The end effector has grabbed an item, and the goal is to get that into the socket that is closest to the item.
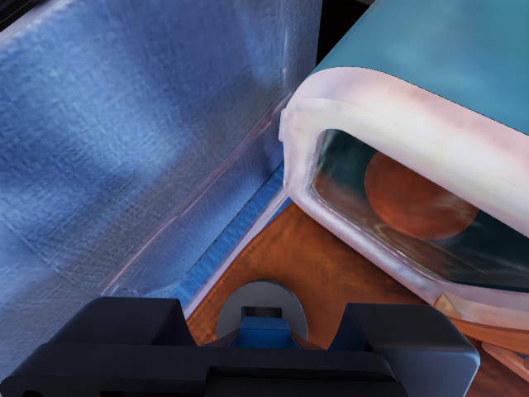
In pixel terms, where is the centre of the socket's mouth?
(261, 330)
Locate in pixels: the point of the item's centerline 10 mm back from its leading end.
(263, 347)
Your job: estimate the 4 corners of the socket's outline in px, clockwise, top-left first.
(241, 306), (281, 307), (282, 356), (239, 353)
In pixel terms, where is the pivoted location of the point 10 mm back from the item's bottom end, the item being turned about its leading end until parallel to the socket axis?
(262, 347)
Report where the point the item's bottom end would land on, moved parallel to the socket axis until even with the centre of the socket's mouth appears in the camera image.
(265, 337)
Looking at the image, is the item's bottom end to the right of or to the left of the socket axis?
Right
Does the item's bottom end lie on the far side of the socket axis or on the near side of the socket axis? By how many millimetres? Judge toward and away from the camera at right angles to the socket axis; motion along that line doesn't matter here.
3.6 mm to the far side
